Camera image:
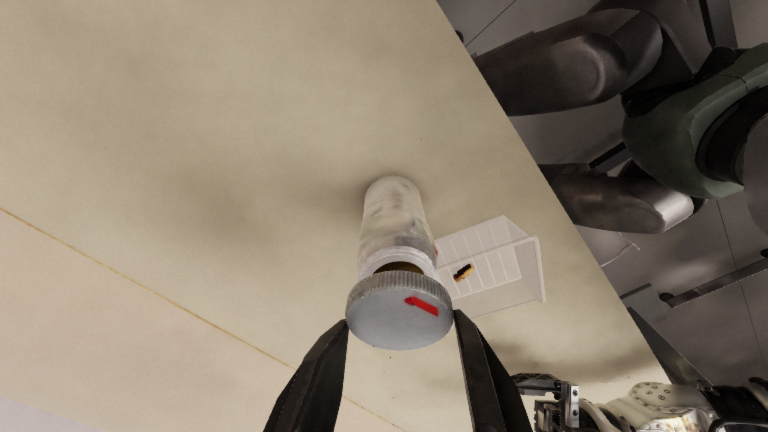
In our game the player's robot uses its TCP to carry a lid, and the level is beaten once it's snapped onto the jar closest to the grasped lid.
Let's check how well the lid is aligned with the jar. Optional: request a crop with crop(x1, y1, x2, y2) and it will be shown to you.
crop(340, 190, 500, 350)
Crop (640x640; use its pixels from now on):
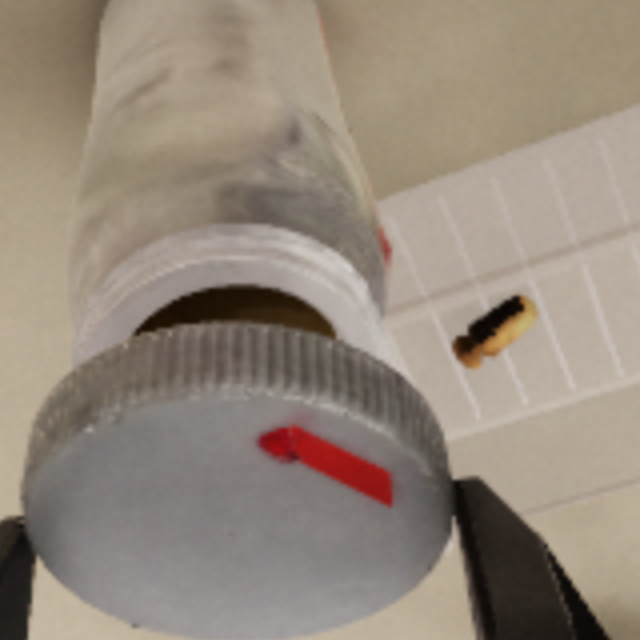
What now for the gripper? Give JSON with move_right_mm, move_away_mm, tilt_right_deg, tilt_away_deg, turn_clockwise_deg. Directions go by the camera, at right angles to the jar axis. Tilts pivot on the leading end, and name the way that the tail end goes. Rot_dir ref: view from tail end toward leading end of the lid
{"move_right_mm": 0.1, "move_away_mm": 5.5, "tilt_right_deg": 3, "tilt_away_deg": -5, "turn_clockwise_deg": 0}
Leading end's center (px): [234, 464]
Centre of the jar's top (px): [230, 381]
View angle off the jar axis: 44°
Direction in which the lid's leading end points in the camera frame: [0.04, -0.57, 0.82]
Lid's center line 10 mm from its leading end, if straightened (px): [239, 534]
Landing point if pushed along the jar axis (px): [228, 352]
